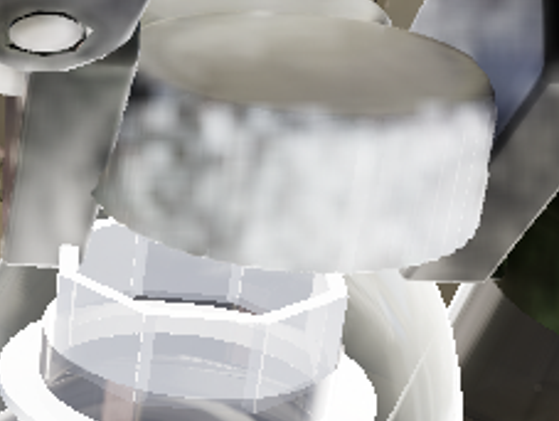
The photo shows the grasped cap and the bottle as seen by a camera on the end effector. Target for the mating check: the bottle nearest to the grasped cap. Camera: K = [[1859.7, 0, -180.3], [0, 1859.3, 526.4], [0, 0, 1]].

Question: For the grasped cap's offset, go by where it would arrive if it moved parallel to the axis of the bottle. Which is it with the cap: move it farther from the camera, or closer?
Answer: Move it farther from the camera, 2.8 mm.
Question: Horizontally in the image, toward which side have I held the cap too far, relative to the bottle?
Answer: The right.
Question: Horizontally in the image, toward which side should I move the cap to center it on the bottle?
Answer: The left.
